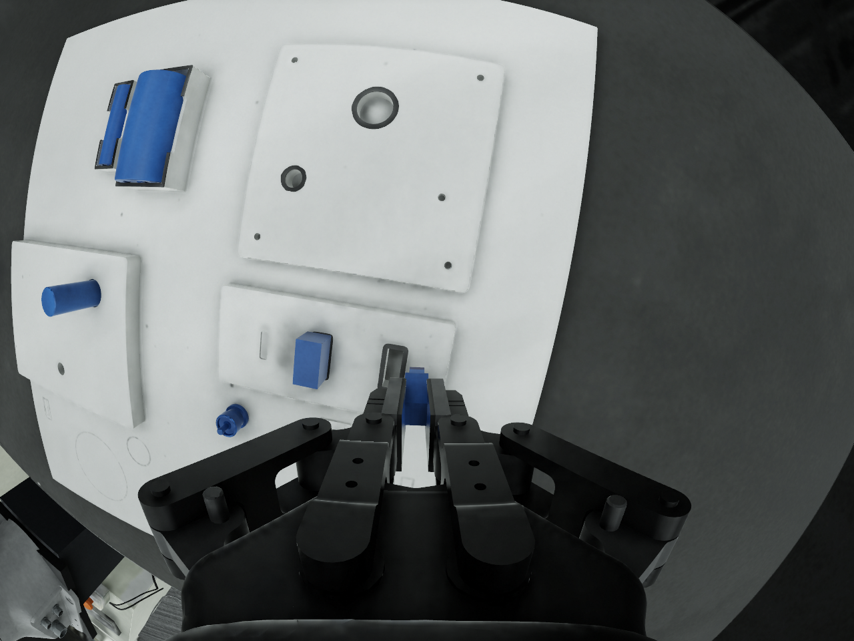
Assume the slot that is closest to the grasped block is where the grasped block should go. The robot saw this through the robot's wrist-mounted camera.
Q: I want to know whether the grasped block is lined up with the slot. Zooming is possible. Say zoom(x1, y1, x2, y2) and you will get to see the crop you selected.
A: zoom(360, 300, 480, 420)
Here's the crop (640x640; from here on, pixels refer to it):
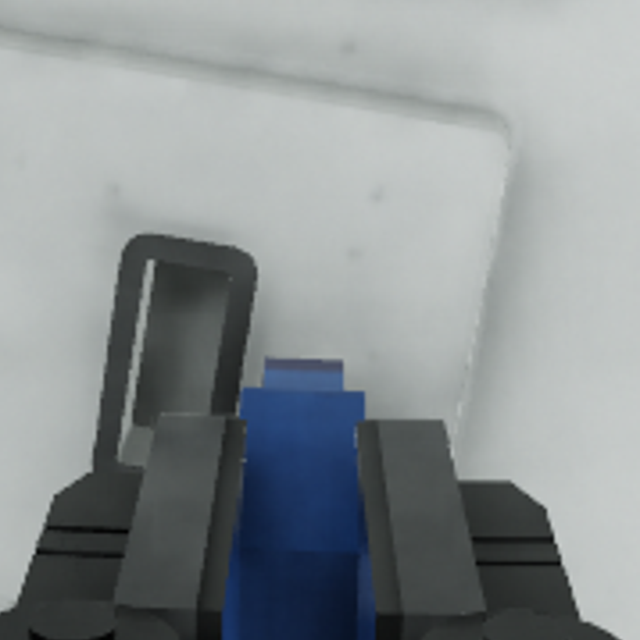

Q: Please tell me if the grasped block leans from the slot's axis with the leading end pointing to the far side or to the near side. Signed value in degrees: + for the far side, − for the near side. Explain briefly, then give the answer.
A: Leading end at (299, 457)
20 mm back along its center line: (297, 570)
If it were straight, that would be at (289, 551)
The difference has a component of 16.8 px to the far side
At about 12.42 px/mm, that's 16.8 / 12.42 = 1.4 mm
Its rear end leans asin(1.4 / 20) = 4° that way, so its leading end points to the near side
Answer: -4

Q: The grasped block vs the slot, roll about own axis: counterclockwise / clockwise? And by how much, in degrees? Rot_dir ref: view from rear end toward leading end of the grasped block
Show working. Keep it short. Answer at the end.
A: Across its leading end, its midline runs from (260, 456) to (338, 459)
Matched to the slot, that would run from (261, 452) to (338, 463)
So it's rolled about 7° counterclockwise
Answer: 7 deg counterclockwise

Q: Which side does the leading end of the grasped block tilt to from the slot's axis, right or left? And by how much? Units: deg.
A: 3 deg left

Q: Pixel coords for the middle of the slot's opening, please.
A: (173, 370)

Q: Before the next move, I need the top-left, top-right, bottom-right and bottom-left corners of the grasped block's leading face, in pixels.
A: (264, 356), (343, 360), (333, 554), (257, 551)

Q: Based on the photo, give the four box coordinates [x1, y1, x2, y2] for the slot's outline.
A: [115, 257, 233, 480]

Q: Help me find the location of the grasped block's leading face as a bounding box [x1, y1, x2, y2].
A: [257, 356, 343, 554]

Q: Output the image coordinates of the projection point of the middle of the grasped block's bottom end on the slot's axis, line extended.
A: (161, 406)

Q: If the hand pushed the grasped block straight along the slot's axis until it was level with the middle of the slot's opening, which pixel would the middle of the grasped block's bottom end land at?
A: (304, 419)
